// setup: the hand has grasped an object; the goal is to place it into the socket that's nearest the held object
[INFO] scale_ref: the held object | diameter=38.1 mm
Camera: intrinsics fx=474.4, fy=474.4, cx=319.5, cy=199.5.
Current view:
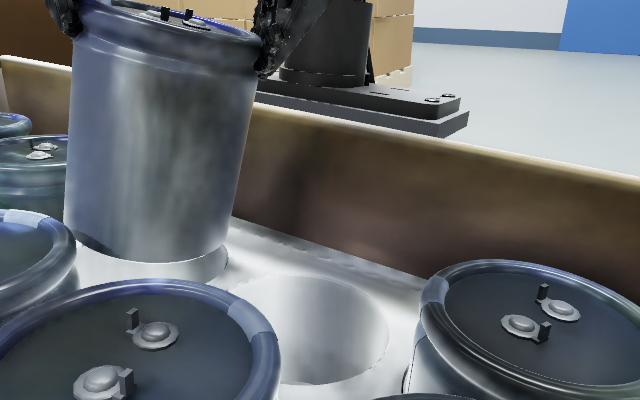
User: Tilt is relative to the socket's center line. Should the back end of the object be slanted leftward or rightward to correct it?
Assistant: It should be slanted leftward.

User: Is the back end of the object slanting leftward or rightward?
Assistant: It slants rightward.

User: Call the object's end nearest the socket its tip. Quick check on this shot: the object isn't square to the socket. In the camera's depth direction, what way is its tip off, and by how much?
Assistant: Away from the camera, 5°

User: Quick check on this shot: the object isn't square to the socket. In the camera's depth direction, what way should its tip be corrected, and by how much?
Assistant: Toward the camera, 5°

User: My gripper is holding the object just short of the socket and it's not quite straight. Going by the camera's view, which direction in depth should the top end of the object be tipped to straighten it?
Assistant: Away from the camera

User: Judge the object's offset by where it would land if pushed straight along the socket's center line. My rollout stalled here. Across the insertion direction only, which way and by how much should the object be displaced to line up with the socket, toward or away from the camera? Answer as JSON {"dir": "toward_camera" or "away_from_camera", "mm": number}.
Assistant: {"dir": "away_from_camera", "mm": 1.9}

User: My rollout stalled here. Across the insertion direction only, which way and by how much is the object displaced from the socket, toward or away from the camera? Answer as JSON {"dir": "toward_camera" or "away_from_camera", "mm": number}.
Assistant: {"dir": "toward_camera", "mm": 1.9}
